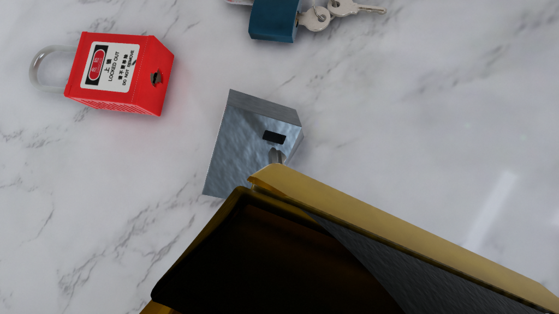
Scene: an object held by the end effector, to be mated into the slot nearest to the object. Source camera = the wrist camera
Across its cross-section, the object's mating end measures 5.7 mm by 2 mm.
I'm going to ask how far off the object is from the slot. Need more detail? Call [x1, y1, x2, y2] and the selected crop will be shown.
[220, 80, 320, 180]
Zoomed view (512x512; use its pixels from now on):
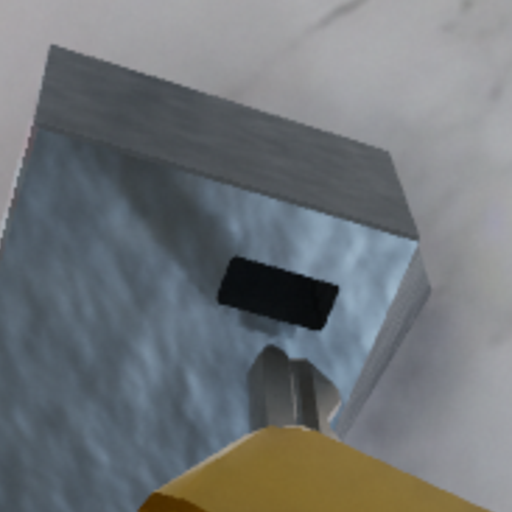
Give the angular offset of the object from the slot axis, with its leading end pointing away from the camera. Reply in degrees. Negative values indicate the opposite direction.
0
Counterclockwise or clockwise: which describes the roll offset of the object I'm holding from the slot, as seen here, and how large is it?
Clockwise, 7°.
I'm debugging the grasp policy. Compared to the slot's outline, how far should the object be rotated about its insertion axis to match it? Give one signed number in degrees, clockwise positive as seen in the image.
-7°
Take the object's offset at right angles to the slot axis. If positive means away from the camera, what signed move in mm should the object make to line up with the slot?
-4 mm
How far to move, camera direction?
4 mm toward the camera.
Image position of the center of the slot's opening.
[277, 294]
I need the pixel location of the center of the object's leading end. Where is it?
[285, 359]
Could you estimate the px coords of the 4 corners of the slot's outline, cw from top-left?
[232, 254], [341, 285], [322, 332], [214, 302]
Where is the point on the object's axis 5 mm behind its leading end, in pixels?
[291, 403]
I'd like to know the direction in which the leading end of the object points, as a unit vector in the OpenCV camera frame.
[-0.08, -0.55, 0.83]
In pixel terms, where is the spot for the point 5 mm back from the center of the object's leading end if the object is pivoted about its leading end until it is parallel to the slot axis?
[292, 402]
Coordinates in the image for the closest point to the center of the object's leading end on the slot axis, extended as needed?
[280, 309]
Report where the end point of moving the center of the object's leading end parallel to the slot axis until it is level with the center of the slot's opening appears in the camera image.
[283, 343]
